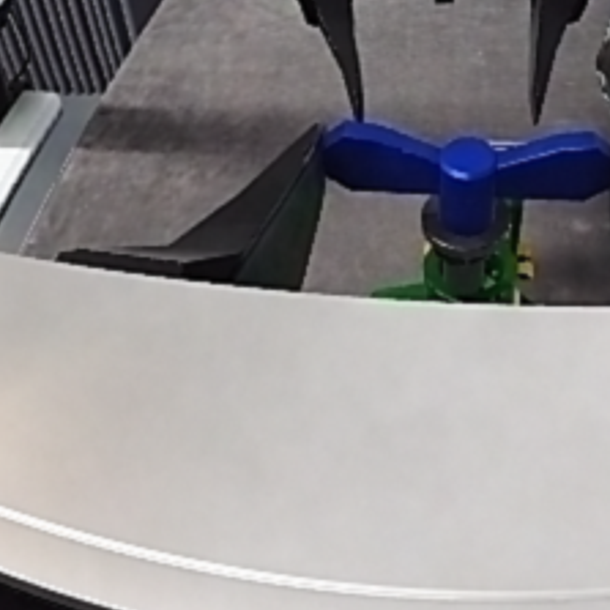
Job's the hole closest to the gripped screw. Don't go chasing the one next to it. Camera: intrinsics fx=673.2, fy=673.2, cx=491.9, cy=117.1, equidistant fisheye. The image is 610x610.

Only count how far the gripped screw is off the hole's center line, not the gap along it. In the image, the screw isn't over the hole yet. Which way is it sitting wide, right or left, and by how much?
Left, 2 mm
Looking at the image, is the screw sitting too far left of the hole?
Yes
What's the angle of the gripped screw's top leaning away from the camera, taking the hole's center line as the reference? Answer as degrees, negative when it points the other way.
-1
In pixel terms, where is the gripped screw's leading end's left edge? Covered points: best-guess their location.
(443, 280)
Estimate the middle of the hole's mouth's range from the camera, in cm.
21.4 cm
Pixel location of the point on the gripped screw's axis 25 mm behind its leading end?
(465, 228)
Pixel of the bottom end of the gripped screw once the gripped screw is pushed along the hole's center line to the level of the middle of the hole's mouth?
(462, 291)
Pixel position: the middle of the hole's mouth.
(470, 265)
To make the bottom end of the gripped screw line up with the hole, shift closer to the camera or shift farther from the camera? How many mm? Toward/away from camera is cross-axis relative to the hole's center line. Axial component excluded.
10 mm farther
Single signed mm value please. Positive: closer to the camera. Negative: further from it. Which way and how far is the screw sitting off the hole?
10
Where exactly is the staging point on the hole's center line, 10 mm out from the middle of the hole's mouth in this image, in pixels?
(471, 244)
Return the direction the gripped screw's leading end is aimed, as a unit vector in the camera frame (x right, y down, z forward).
[-0.06, 0.76, 0.64]
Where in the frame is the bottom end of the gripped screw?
(463, 281)
